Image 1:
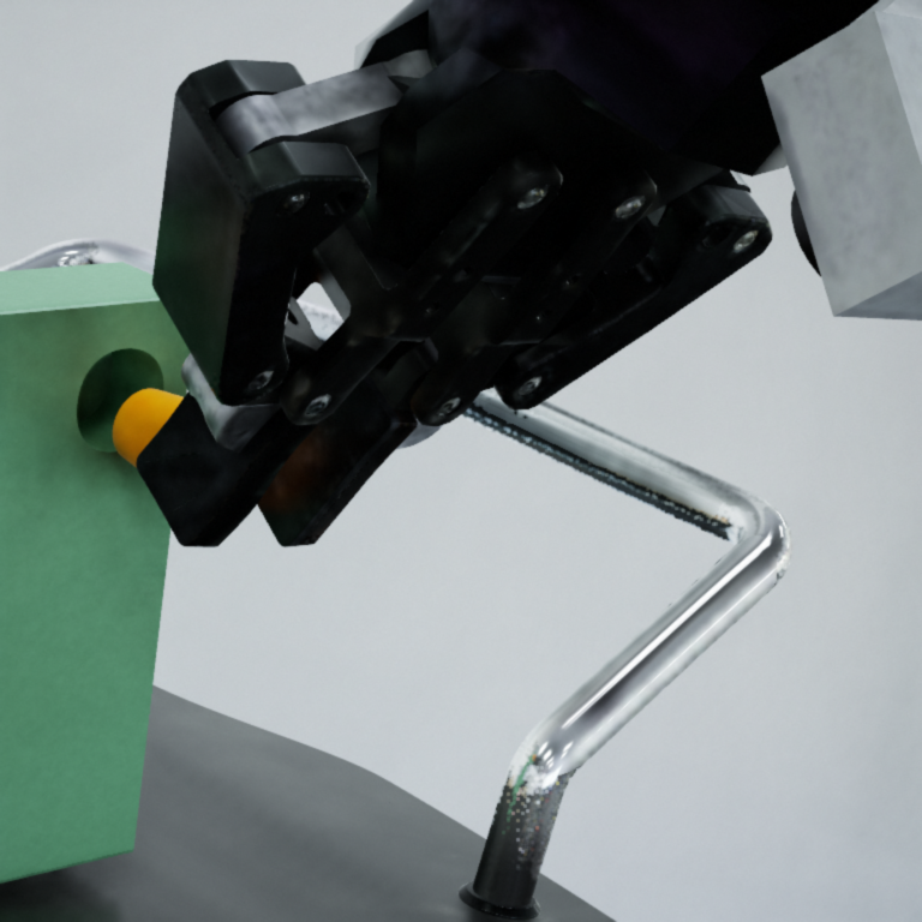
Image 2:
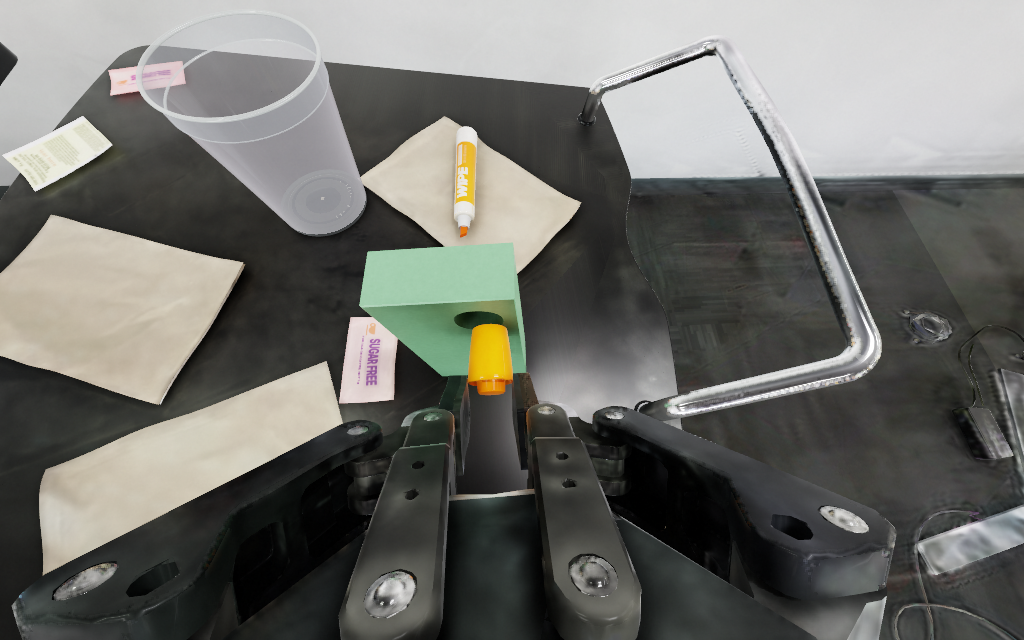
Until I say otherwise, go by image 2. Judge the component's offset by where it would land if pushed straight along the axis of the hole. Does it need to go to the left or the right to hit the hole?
left
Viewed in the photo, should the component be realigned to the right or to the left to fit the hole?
Left
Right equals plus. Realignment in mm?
-4.6 mm
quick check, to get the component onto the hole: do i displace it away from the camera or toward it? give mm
toward the camera, 3.9 mm
